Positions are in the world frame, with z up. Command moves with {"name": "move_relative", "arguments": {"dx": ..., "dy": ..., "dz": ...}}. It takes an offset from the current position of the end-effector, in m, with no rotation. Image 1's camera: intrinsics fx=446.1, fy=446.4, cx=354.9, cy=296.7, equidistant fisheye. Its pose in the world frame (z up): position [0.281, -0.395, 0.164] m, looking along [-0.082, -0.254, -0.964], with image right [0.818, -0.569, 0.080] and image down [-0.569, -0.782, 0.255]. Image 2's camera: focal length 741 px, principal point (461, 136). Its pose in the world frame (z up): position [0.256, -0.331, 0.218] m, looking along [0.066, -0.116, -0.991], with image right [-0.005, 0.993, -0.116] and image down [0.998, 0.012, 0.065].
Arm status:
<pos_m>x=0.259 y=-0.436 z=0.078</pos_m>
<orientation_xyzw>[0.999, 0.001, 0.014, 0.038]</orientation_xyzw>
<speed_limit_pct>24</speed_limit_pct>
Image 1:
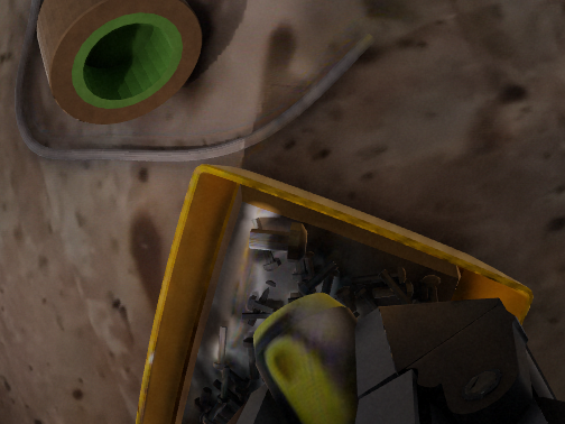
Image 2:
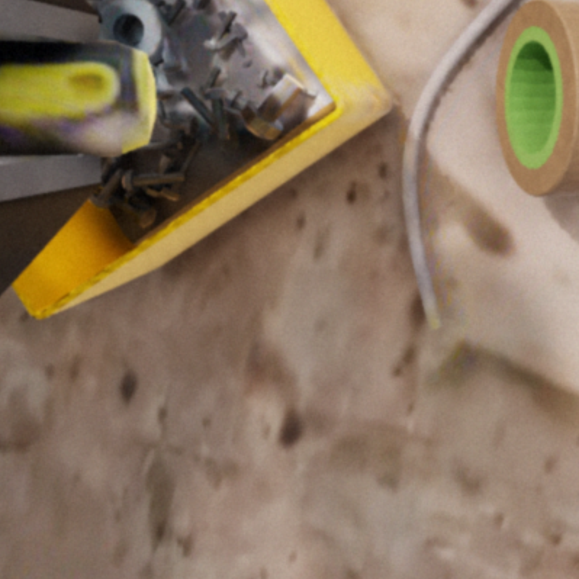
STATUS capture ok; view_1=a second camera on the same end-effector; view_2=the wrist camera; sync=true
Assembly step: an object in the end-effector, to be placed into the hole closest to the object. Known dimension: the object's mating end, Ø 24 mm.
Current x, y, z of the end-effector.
x=0.259 y=-0.436 z=0.078
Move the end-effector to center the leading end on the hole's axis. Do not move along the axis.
{"name": "move_relative", "arguments": {"dx": 0.000, "dy": 0.006, "dz": 0.013}}
